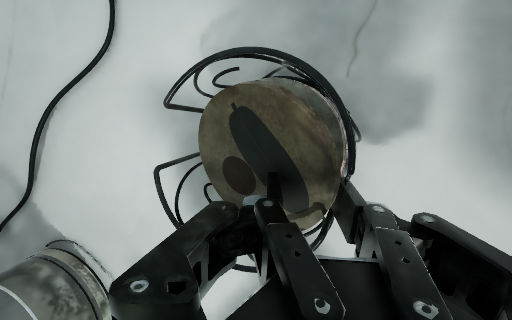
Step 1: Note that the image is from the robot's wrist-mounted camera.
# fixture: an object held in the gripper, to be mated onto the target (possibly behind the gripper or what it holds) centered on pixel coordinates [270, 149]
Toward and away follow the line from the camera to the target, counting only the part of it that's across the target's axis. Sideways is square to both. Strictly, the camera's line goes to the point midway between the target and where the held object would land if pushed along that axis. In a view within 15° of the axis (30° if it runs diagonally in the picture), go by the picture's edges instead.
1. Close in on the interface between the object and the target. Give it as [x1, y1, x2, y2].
[150, 40, 420, 310]
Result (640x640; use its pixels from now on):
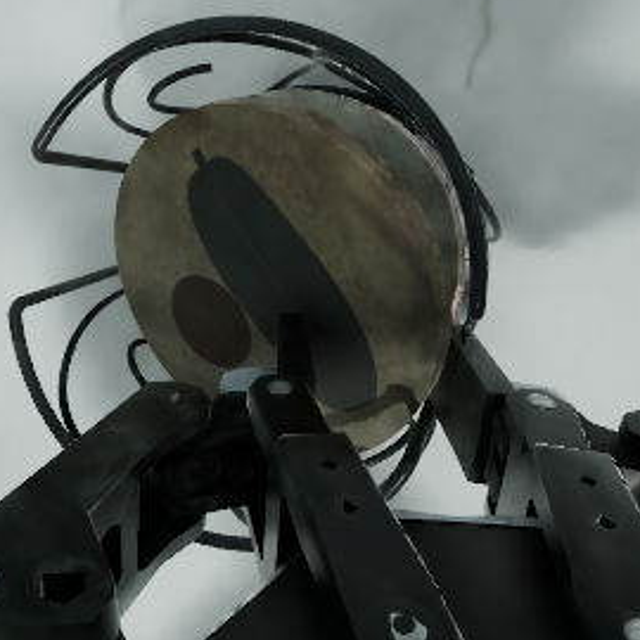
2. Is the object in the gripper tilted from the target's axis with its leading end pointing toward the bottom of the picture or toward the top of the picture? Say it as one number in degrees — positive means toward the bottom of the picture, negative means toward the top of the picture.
-6
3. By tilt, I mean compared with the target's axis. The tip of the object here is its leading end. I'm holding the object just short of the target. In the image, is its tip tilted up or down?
Up
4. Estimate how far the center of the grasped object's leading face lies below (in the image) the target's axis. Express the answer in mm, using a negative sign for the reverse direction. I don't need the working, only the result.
4
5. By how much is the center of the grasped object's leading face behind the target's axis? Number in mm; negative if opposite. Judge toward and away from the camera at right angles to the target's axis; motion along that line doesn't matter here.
-1
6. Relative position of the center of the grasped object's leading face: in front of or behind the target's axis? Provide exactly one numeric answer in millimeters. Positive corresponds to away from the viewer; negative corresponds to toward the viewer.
-1
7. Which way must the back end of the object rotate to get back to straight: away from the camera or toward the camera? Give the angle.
Toward the camera, 21°
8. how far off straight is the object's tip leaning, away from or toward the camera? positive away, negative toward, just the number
-21°
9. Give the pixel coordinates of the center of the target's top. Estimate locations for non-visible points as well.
(285, 260)
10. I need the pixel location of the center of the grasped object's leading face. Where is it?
(272, 283)
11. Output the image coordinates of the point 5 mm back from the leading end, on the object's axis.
(261, 290)
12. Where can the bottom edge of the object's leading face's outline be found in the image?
(363, 437)
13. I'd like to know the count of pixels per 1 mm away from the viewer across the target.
3.2
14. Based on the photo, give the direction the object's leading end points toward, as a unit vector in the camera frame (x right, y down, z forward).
[0.56, -0.40, 0.72]
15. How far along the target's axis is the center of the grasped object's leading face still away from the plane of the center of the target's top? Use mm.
21 mm
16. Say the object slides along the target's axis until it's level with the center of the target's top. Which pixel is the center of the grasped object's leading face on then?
(293, 271)
